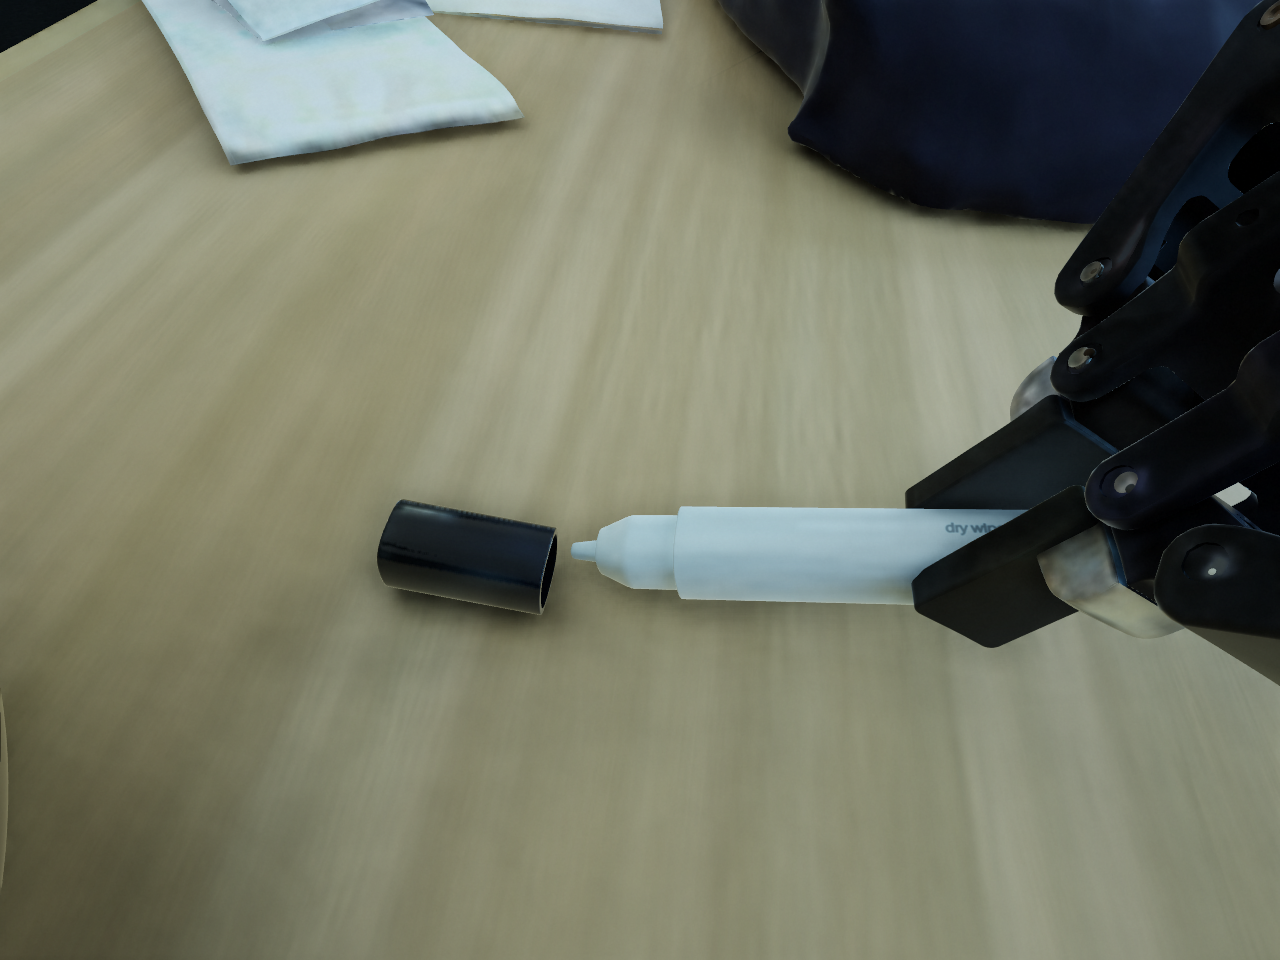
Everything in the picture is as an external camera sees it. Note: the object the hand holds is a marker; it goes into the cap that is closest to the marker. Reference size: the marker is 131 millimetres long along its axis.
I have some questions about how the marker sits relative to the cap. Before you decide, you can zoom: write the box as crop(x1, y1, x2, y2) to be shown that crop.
crop(490, 410, 750, 670)
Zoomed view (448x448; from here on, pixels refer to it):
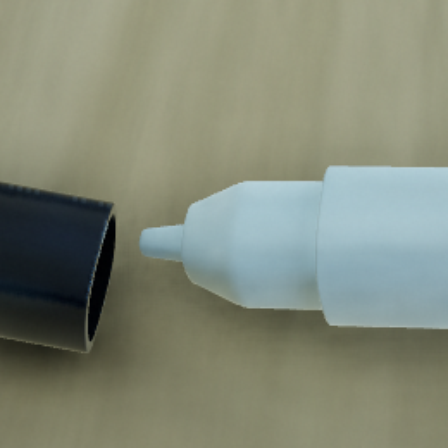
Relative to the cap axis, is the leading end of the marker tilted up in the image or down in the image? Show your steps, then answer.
Leading end at [139, 242]
30 mm back along its center line: [368, 246]
If it were straight, that would be at [366, 285]
The difference has a component of 36.3 px up in the image
At about 7.88 px/mm, that's 36.3 / 7.88 = 4.6 mm
Its tail end leans asin(4.6 / 30) = 9° that way, so its leading end points down in the image
So: down
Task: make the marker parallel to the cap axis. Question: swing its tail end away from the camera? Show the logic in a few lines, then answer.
If it were straight, the marker would be seen about 84° from end-on
It's seen about 72° from end-on
Its tail end leans 84 - 72 = 12° toward the camera, so its leading end points away from the camera
So: yes
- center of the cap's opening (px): [101, 278]
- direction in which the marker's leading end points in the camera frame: [-0.97, 0.00, 0.23]
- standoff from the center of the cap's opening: 3.5 mm
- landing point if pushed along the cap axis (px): [112, 237]
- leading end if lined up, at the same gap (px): [129, 283]
